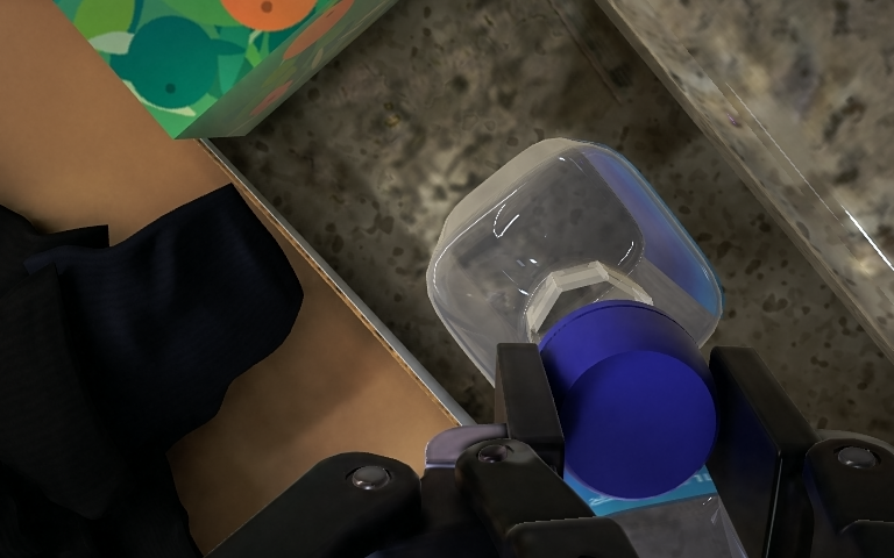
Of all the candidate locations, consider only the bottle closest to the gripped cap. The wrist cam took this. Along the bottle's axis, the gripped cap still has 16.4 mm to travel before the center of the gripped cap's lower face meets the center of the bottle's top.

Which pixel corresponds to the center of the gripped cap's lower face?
(614, 382)

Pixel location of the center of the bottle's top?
(597, 339)

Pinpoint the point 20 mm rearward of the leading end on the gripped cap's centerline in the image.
(635, 422)

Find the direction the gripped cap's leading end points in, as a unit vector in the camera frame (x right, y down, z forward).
[0.00, -0.22, 0.98]

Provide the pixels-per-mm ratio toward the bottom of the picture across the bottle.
5.0

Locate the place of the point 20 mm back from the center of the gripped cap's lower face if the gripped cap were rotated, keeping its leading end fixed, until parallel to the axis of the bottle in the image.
(630, 415)

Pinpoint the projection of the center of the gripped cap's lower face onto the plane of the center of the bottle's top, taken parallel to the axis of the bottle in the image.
(603, 361)

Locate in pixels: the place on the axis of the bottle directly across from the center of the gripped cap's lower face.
(607, 359)

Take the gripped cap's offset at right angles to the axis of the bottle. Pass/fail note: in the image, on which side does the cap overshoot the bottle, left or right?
Right

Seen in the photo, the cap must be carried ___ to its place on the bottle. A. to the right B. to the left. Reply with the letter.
B

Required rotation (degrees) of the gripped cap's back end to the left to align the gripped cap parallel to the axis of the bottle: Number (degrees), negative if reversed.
2

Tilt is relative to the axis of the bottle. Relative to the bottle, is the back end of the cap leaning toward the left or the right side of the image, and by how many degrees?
Toward the right side, 2 degrees

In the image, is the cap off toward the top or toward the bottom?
Bottom

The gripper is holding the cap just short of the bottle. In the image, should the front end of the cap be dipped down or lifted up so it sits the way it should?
down

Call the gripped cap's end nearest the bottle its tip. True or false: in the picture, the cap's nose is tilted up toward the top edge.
True
